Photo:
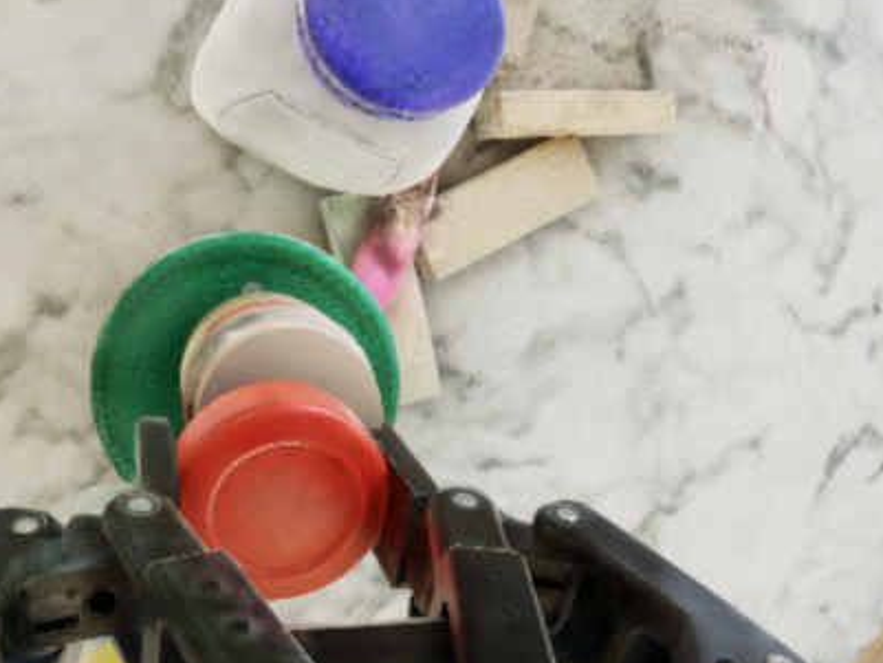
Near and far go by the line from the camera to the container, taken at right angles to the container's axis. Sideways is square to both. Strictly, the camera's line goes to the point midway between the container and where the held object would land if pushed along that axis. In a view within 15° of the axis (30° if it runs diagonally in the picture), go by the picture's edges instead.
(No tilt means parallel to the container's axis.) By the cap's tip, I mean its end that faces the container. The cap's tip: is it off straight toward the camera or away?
Toward, by 9.0°.

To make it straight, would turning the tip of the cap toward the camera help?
No

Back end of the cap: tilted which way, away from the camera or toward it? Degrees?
Away from the camera, 9.0°

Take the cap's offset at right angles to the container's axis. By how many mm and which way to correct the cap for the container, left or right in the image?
9 mm right

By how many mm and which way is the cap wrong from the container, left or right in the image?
9 mm left

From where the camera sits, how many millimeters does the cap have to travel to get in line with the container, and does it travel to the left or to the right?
9 mm, to the right

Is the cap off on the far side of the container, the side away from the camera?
Yes
